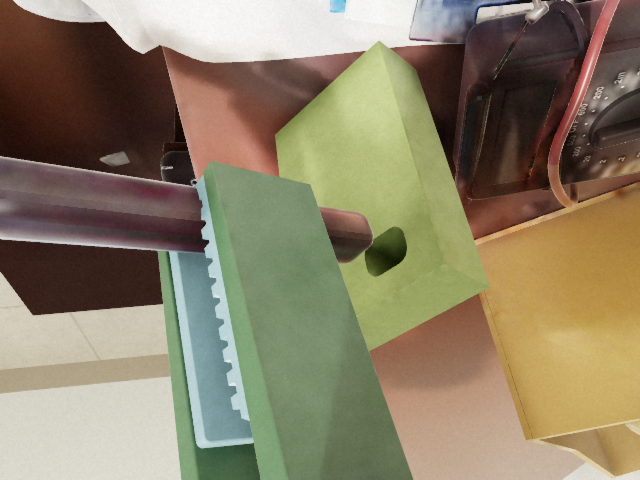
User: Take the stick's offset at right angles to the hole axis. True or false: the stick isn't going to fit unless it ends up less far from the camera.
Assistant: False

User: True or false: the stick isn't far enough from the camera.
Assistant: True

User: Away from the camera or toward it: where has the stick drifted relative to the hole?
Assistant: Toward it

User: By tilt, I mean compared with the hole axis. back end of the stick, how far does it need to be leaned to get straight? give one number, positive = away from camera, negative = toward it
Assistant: +5°

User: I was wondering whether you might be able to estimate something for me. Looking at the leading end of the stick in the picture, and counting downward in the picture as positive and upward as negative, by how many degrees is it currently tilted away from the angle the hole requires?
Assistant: -14°

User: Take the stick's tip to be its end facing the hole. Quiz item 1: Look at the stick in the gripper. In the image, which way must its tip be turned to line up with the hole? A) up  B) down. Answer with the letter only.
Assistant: B

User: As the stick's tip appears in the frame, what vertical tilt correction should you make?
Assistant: Tip tilted down
